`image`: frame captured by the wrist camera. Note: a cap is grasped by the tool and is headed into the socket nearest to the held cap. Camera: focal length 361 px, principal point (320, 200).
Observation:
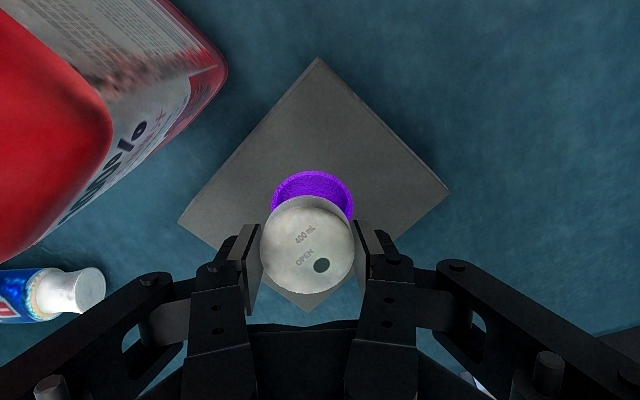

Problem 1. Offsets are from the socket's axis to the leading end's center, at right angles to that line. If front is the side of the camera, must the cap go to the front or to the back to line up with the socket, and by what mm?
To the back, 7.5 mm.
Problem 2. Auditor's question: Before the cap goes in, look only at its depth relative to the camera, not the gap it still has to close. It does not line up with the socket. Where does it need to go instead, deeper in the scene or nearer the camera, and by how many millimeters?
Deeper in the scene, 7.5 mm
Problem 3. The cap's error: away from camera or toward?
Toward the camera.
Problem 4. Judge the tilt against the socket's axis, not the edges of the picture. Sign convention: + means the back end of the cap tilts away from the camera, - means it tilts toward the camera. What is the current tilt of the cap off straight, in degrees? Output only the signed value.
-10
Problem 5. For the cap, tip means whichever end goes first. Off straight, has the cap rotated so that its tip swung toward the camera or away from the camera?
Away from the camera
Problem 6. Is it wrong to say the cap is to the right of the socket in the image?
Yes
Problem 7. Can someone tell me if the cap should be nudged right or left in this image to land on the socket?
It should be nudged right.
